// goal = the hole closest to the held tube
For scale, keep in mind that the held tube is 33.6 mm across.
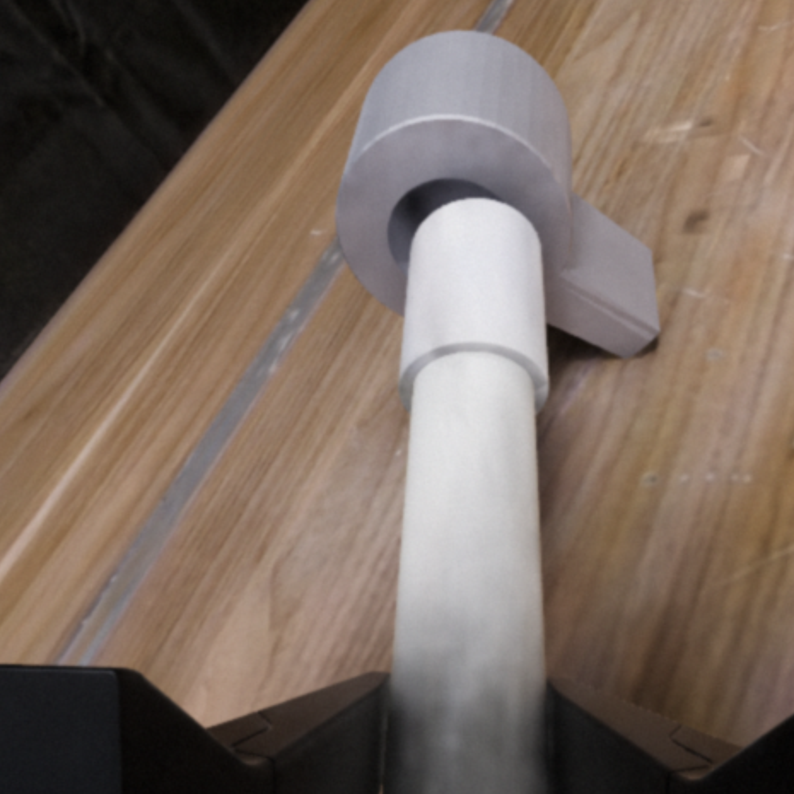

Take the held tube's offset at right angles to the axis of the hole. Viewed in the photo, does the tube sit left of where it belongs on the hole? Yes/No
No
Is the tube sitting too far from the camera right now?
No
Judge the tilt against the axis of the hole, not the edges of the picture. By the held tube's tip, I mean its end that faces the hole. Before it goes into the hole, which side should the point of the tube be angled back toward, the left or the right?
It should be angled back toward the right.
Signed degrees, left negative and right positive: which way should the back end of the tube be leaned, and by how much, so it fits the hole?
-3°
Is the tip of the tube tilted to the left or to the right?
The tip is tilted to the left.
